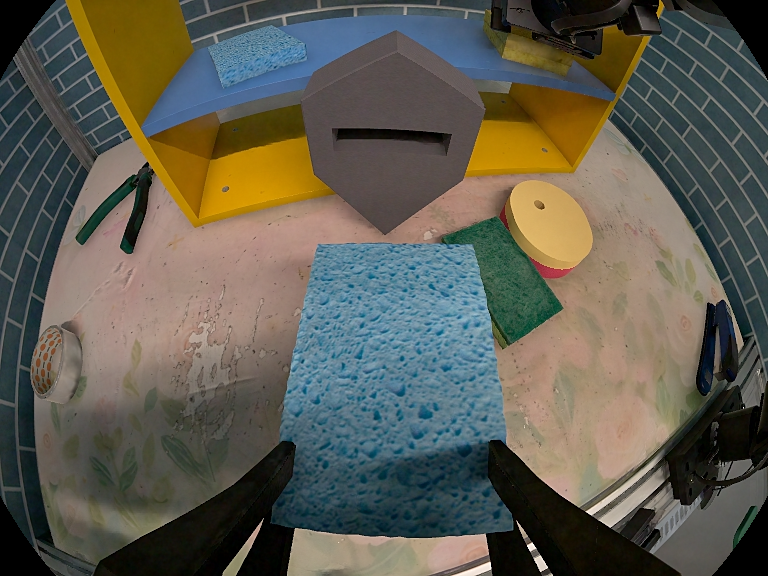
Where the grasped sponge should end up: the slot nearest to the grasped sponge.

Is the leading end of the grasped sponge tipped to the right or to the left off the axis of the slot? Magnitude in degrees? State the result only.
0°
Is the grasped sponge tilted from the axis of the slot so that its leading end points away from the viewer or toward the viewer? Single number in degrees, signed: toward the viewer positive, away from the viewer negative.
-13
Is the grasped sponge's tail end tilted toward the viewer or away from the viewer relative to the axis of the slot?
Toward
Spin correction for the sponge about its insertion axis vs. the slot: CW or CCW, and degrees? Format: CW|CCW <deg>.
CW 4
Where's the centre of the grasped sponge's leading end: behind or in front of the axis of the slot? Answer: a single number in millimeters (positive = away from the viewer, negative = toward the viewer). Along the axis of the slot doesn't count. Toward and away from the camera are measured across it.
-4.3
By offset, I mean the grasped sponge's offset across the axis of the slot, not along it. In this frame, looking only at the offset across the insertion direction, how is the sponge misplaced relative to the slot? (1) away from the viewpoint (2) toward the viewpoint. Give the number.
2
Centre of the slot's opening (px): (391, 141)
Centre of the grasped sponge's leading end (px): (395, 252)
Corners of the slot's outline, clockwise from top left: (331, 128), (452, 133), (446, 156), (333, 151)
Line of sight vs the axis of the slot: 37°
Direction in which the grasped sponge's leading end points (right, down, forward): [0.03, -0.79, 0.62]
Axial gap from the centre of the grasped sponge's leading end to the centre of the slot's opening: 94.3 mm
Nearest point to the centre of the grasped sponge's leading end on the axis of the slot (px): (390, 256)
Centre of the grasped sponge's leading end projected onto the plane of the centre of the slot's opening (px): (394, 136)
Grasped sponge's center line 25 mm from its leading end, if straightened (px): (395, 299)
